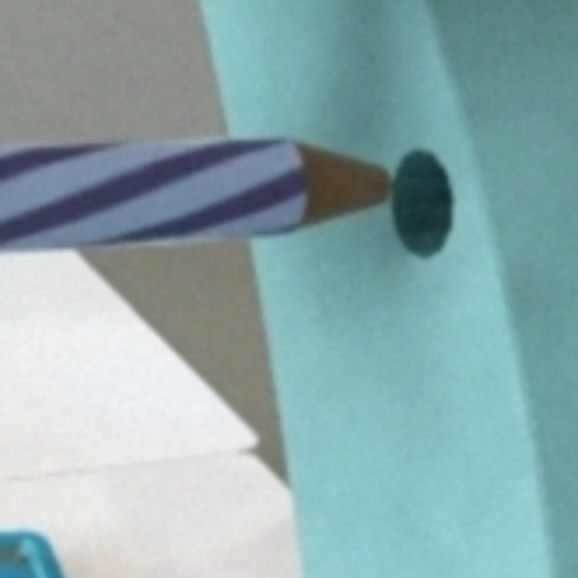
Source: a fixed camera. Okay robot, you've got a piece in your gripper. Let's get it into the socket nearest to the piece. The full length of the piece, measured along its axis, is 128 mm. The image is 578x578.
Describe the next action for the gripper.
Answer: Shift the piece 1.8 mm down in the image. Then push it straight in.
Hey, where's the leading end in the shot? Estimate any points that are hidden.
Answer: (382, 184)
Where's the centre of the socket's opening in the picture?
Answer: (421, 204)
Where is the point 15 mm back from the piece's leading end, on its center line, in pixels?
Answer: (213, 193)
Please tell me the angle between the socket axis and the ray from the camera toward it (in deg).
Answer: 55
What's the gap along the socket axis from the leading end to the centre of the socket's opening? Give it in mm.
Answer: 4.0 mm
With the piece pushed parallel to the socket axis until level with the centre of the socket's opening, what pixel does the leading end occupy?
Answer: (422, 181)
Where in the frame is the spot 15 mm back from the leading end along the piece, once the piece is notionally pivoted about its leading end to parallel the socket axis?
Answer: (213, 195)
